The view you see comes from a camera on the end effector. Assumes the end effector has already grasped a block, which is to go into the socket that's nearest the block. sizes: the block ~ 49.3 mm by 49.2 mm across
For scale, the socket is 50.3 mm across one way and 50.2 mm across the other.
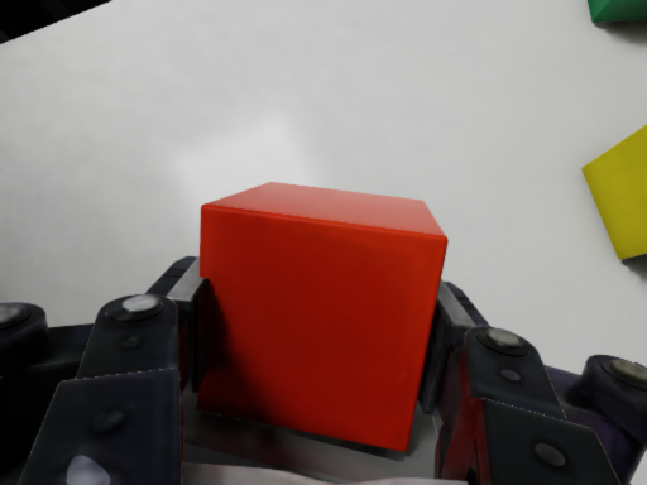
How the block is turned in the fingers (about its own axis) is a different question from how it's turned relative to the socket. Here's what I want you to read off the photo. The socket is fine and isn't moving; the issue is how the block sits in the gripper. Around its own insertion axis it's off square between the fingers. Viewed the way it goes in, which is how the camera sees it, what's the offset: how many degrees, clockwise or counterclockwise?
10.0 degrees clockwise
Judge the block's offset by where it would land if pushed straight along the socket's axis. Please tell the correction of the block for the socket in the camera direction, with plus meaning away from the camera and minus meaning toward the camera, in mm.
+2.2 mm
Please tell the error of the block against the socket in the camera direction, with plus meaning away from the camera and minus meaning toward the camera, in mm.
-2.2 mm
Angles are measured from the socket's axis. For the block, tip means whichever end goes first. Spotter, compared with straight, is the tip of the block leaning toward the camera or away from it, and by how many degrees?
Away from the camera, 5.3°
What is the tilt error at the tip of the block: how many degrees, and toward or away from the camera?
5.3° away from the camera
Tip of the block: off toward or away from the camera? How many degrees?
Away, 5.3°
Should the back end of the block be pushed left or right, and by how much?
Right, 4.0°
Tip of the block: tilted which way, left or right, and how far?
4.0° to the right
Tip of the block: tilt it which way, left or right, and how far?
4.0° to the left
